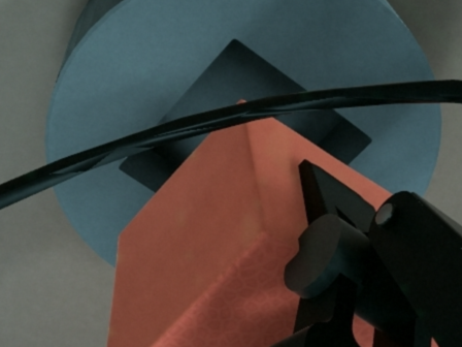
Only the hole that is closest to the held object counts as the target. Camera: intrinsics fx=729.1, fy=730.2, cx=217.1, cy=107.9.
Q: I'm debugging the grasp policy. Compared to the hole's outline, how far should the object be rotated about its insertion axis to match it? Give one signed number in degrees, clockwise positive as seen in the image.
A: 2°
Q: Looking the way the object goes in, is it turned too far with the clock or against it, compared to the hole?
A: Against it
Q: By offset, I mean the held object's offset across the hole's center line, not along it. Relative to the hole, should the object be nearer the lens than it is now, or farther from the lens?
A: Nearer
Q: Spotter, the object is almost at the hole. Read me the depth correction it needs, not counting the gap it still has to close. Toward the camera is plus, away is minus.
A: +4 mm
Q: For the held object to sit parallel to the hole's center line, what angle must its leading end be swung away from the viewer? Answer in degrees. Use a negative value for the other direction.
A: 1
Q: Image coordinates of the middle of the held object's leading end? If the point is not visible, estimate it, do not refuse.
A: x=256, y=216
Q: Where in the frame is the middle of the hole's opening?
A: x=245, y=154
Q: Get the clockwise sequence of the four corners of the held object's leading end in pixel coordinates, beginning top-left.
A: x=241, y=92, x=396, y=196, x=269, y=318, x=116, y=235
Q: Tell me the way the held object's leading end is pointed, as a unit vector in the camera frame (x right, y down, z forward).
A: [-0.06, -0.49, 0.87]
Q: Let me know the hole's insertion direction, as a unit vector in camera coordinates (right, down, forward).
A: [-0.05, -0.47, 0.88]
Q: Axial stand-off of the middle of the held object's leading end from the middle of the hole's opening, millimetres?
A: 29 mm
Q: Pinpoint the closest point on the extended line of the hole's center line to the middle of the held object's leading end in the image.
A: x=254, y=205
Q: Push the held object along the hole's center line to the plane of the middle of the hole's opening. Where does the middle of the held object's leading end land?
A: x=247, y=164
